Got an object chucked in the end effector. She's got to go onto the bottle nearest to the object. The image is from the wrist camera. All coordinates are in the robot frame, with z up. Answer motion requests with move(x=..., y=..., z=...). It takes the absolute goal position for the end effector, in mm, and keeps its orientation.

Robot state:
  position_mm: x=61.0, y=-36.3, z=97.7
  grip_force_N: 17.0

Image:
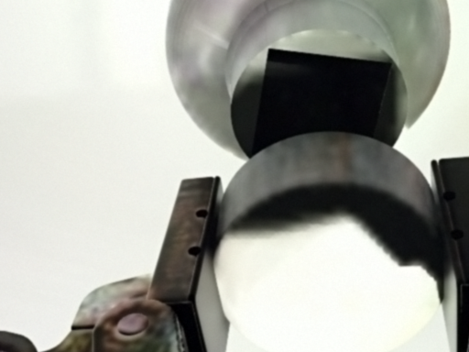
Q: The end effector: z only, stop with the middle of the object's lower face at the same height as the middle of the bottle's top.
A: move(x=61.0, y=-36.3, z=89.5)
